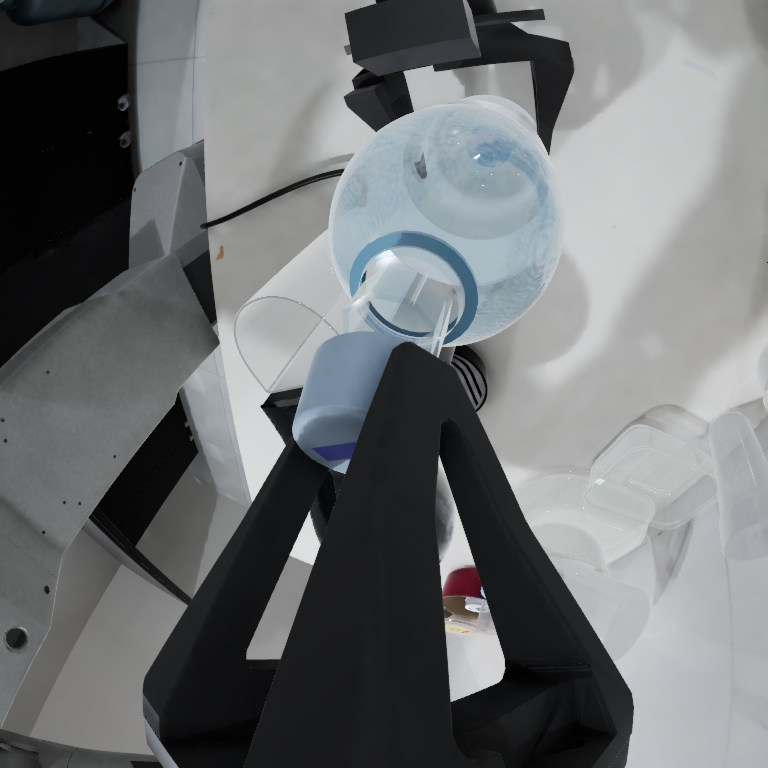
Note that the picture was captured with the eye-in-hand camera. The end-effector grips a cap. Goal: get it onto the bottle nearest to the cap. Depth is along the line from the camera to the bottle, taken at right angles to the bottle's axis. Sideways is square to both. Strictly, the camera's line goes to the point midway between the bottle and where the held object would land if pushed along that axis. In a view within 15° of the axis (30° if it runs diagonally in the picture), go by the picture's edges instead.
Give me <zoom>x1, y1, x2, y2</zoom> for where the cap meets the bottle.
<zoom>270, 280, 520, 530</zoom>
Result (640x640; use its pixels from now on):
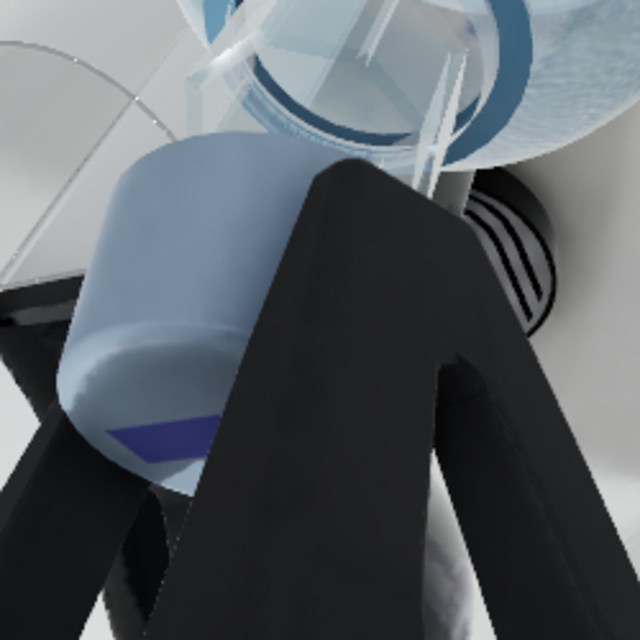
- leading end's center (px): [271, 253]
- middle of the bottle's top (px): [305, 149]
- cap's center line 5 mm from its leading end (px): [261, 302]
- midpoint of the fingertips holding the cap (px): [275, 269]
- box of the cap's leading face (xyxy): [106, 131, 444, 348]
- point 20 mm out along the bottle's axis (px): [219, 317]
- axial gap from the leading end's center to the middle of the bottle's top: 0.57 cm
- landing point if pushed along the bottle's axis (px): [292, 211]
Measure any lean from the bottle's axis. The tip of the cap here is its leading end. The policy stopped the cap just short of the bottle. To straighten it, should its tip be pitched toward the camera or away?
Its tip should be pitched away from the camera.
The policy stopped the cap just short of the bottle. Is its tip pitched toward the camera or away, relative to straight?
Its tip is pitched toward the camera.
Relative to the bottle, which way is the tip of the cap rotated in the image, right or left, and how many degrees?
Left, 11 degrees
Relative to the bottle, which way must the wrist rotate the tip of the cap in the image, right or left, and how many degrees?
Right, 11 degrees
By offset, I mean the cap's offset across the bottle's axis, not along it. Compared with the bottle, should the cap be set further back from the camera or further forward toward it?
Further forward
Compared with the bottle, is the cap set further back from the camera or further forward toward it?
Further back
